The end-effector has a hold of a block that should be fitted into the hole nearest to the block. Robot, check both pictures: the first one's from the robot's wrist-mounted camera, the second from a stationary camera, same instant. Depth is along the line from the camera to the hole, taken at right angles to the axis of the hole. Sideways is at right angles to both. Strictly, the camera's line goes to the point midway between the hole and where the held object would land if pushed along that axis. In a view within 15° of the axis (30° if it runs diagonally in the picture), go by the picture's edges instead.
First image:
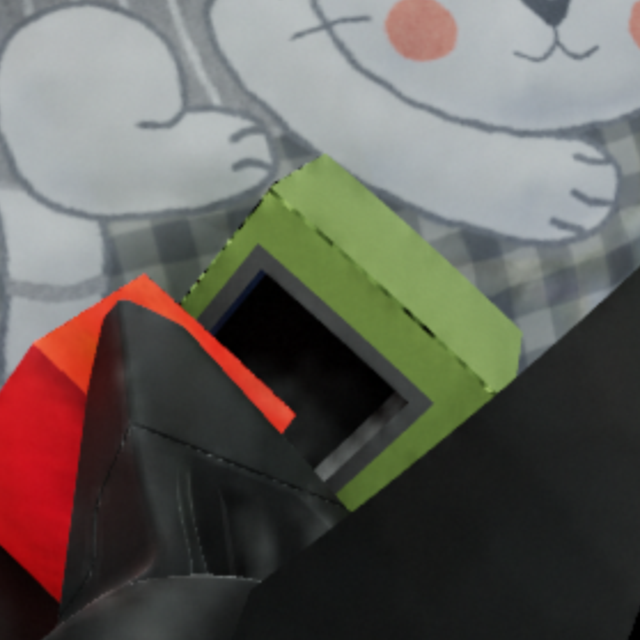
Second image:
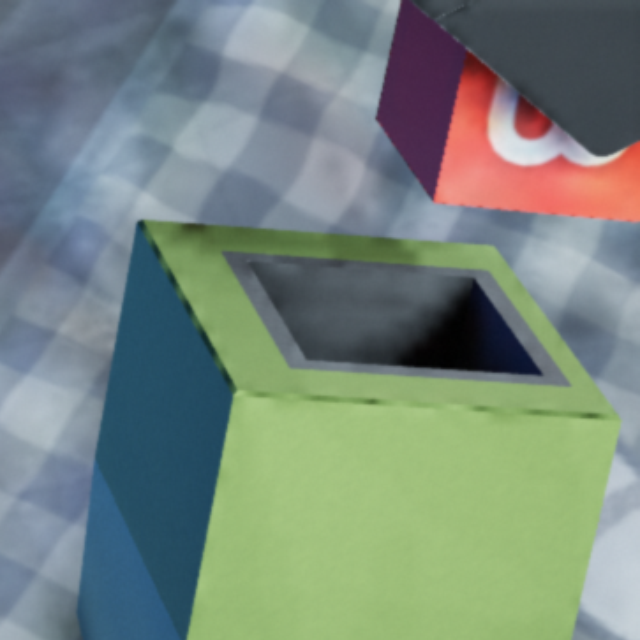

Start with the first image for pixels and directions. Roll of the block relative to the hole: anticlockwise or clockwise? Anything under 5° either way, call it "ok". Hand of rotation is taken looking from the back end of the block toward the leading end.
ok
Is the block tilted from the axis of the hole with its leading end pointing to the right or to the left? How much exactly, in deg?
Right, 1°
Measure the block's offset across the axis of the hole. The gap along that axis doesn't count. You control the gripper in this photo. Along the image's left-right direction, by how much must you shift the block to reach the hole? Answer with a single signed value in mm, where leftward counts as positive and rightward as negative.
-12.7 mm
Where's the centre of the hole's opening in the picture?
[276, 398]
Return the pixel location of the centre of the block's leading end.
[164, 406]
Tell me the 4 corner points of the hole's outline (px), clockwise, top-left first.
[261, 268], [408, 402], [287, 514], [156, 394]
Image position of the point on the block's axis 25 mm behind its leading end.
[82, 482]
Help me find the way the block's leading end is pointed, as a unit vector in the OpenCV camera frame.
[0.47, -0.37, 0.80]
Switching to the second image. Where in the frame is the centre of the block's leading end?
[510, 170]
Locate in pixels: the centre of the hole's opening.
[392, 317]
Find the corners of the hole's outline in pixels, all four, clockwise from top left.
[247, 261], [473, 277], [544, 375], [306, 360]
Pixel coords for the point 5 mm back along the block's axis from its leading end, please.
[518, 135]
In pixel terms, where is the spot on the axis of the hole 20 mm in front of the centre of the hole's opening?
[421, 178]
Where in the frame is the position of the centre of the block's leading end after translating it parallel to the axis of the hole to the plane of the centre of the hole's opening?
[478, 317]
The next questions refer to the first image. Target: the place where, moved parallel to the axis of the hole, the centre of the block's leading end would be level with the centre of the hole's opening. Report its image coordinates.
[215, 356]
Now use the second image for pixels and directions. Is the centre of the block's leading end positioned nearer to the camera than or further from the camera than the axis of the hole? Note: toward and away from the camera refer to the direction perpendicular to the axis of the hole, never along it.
Further
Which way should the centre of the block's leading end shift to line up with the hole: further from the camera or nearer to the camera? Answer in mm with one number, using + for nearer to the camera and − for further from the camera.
6.2
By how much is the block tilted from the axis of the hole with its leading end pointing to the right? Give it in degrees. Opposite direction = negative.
-1
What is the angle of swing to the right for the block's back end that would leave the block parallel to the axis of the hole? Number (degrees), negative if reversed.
-1
